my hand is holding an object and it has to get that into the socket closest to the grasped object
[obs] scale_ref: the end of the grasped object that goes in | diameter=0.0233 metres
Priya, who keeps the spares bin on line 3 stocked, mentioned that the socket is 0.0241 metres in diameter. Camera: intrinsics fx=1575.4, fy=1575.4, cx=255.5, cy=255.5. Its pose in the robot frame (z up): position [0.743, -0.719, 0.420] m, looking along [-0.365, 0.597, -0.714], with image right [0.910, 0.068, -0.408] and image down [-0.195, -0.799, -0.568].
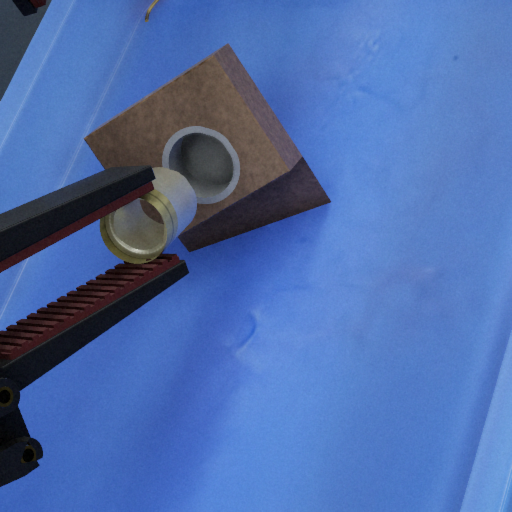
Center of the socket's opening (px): (200, 165)
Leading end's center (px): (164, 199)
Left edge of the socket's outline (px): (168, 162)
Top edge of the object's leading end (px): (163, 166)
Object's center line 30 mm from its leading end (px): (133, 230)
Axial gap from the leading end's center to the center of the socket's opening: 32 mm
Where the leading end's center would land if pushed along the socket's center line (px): (194, 169)
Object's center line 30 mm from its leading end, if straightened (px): (133, 230)
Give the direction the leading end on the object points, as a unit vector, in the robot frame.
[0.00, 0.84, -0.55]
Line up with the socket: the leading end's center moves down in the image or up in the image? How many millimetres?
Up, 2 mm
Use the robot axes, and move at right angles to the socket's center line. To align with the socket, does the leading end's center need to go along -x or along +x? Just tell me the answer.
+x
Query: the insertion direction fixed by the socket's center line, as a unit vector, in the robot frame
[0.00, 0.84, -0.54]
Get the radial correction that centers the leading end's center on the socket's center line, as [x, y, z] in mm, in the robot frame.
[2.9, 0.5, 0.8]
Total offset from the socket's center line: 3 mm
